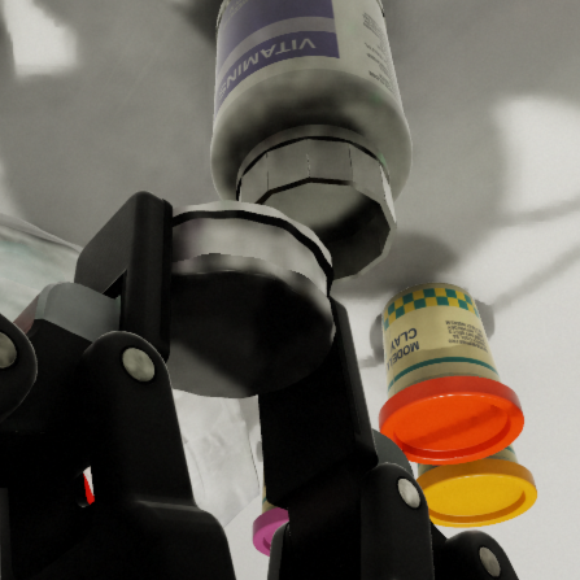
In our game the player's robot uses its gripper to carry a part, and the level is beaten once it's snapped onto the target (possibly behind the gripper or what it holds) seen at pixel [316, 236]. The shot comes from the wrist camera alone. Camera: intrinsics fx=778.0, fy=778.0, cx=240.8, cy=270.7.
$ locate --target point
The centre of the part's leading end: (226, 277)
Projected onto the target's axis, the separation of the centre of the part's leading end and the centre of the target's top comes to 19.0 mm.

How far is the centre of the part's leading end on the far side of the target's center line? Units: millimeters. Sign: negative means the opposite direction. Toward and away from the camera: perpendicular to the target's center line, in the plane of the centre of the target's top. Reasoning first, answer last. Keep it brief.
Leading end at (226, 277), target at (316, 236)
Gap along the axis ≈ 19.0 mm
Pushed straight on, it lands at (228, 206)
Its miss has a component of 32.8 px toward the camera
Scale that way ≈ 3.38 px/mm
Offset = 32.8 / 3.38 = 9.7 mm
Answer: -9.7
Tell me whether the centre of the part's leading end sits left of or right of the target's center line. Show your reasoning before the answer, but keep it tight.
Leading end at (226, 277), target at (316, 236)
Gap along the axis ≈ 19.0 mm
Pushed straight on, it lands at (228, 206)
Its miss has a component of 87.2 px left
Scale that way ≈ 4.79 px/mm
Offset = 87.2 / 4.79 = 18.2 mm
Answer: Left
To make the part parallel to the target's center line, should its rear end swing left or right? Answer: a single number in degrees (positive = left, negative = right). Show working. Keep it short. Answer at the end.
Leading end at (226, 277)
10 mm back along its center line: (225, 319)
If it were straight, that would be at (225, 319)
The difference has a component of 0.6 px left
At about 5.54 px/mm, that's 0.6 / 5.54 = 0.1 mm
Its rear end leans asin(0.1 / 10) = 1° that way, so its leading end points right
Answer: -1
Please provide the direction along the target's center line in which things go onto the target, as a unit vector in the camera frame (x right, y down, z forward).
[0.00, -0.75, 0.66]
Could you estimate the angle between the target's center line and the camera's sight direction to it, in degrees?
46°
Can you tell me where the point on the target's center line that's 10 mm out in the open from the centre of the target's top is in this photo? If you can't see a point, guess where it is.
(319, 272)
